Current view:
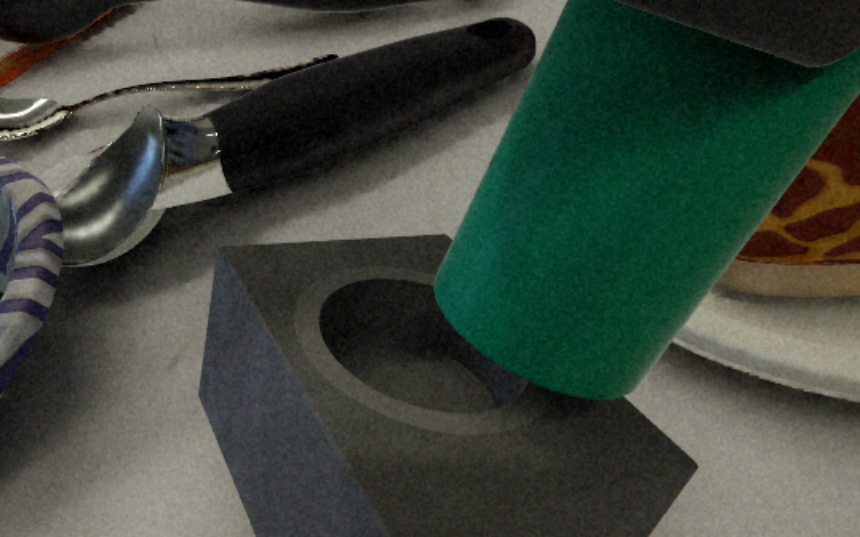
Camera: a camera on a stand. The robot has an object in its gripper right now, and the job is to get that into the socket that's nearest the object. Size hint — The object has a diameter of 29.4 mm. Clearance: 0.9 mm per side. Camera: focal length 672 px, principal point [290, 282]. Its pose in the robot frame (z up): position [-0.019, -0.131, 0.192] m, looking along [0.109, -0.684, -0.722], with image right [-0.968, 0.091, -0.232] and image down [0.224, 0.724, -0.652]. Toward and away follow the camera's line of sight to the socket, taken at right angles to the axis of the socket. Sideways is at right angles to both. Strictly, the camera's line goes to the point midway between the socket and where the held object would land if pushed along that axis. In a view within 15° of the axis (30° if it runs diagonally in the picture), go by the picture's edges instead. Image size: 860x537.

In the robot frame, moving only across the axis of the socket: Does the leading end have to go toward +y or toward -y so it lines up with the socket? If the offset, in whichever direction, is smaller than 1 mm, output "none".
-y

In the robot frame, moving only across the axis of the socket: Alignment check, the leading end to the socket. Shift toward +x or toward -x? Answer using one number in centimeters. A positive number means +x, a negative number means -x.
+1.12

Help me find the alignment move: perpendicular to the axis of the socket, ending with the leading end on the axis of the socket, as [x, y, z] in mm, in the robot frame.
[11.2, -6.3, 3.6]

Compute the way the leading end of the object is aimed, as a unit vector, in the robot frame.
[0.50, 0.20, -0.84]

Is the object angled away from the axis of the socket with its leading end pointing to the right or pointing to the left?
left

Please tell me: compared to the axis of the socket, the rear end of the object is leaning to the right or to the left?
right

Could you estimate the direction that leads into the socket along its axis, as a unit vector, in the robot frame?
[0.41, 0.22, -0.89]
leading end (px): [533, 324]
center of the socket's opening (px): [422, 337]
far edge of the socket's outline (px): [447, 290]
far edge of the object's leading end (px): [544, 281]
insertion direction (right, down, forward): [-0.17, 0.83, 0.53]
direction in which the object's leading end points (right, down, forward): [-0.27, 0.80, 0.53]
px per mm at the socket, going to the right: 6.9
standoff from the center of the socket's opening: 0.82 cm
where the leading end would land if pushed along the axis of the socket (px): [513, 369]
